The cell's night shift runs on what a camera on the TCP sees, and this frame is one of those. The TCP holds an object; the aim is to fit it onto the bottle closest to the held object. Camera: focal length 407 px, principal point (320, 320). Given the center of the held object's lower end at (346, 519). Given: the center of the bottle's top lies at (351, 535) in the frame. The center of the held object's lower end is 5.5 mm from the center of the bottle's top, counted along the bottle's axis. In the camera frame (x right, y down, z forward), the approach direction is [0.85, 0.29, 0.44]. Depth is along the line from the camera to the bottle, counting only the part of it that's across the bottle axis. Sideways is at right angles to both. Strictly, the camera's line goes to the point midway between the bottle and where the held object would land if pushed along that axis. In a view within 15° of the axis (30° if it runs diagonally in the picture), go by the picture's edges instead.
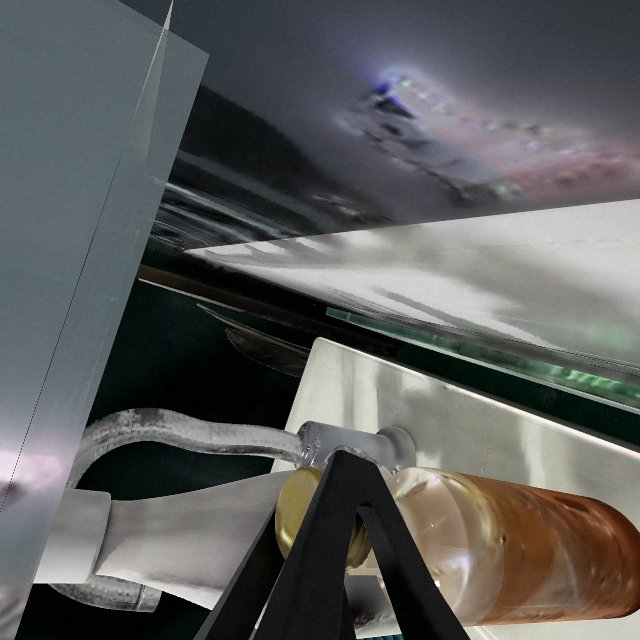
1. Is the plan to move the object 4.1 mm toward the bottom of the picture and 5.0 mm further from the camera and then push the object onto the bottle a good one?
No. Swing the object's back end 4° further from the camera, pivoting on its leading end. Then make that move, and slide it straight on.
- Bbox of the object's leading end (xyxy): [320, 472, 376, 570]
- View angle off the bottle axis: 55°
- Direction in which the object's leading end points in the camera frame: [0.81, 0.31, 0.50]
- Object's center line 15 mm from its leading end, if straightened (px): (302, 515)
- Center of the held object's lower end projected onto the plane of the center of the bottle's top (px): (361, 520)
